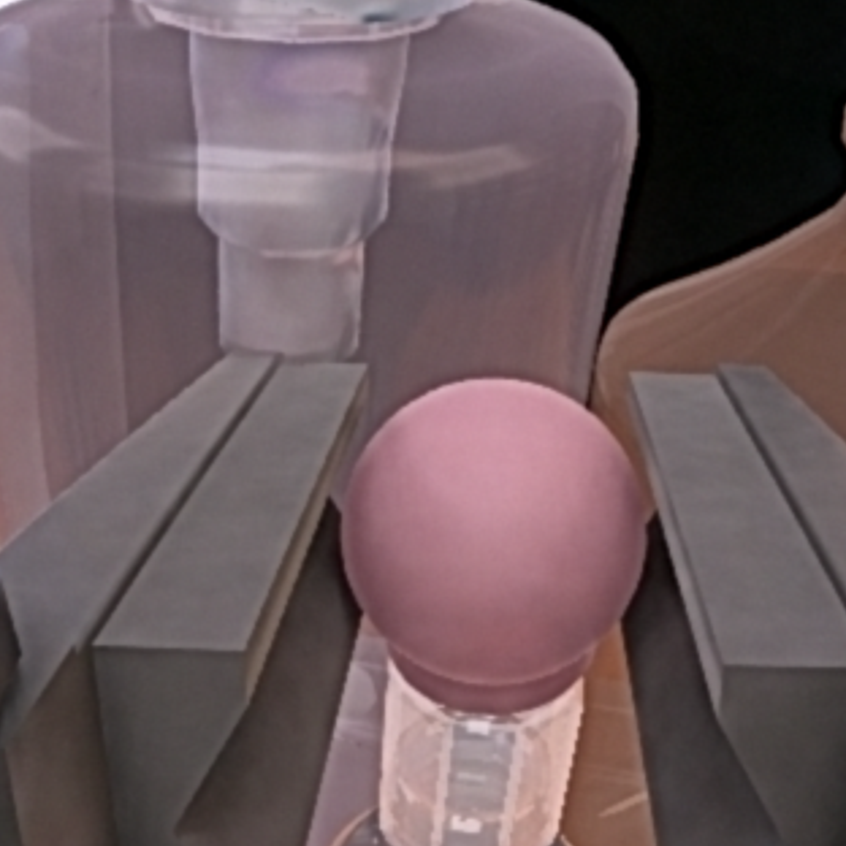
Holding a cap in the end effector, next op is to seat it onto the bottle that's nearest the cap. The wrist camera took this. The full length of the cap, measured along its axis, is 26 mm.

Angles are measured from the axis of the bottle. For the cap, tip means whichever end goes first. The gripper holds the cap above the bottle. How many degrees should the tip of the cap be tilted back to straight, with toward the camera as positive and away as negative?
+10°

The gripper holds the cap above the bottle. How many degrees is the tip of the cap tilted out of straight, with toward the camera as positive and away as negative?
-10°

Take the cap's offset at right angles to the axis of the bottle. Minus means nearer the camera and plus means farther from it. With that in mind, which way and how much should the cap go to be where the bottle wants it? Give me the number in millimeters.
-2.3 mm

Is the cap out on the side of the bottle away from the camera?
Yes

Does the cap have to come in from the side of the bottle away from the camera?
Yes

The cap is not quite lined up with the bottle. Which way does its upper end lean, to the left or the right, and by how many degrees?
To the left, 4°

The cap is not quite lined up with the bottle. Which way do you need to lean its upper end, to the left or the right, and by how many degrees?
To the right, 4°

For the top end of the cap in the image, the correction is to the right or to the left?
right
